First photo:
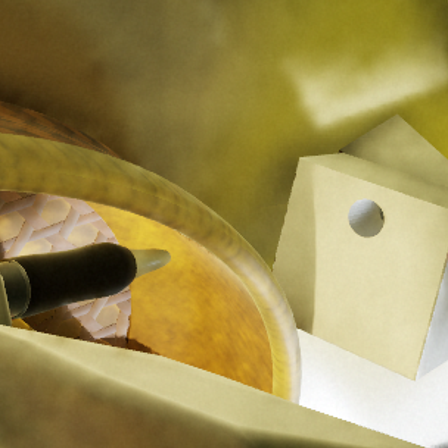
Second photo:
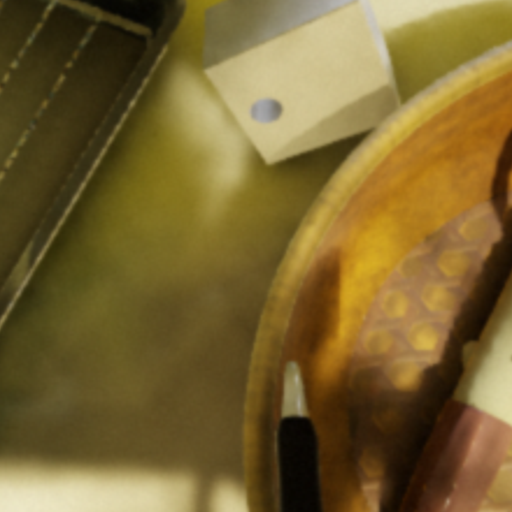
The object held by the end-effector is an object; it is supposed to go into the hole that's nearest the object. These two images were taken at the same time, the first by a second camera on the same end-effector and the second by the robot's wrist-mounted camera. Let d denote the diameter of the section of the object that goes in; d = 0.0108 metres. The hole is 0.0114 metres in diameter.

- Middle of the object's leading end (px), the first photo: [166, 256]
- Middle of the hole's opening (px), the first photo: [366, 218]
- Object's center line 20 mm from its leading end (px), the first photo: [108, 268]
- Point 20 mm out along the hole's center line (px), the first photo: [336, 225]
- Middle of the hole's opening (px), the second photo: [266, 111]
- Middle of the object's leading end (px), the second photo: [292, 362]
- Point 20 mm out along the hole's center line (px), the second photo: [268, 153]
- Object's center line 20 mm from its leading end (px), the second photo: [296, 436]
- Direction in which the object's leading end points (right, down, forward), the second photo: [0.04, -0.85, 0.53]
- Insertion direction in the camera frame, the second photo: [0.04, -0.84, 0.54]
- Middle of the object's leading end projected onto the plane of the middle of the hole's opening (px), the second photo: [276, 121]
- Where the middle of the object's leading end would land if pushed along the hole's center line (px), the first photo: [346, 215]
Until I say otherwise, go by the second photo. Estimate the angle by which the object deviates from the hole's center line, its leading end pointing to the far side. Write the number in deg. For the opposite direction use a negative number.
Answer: -1
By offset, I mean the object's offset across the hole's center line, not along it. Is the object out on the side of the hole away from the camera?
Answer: Yes
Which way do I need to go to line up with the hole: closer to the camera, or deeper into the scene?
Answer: Closer to the camera.
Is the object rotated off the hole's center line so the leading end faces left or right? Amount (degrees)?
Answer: 0 deg
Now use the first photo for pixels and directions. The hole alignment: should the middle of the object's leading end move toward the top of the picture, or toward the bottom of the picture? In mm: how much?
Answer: 2 mm down
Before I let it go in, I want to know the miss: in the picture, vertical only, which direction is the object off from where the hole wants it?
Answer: Up
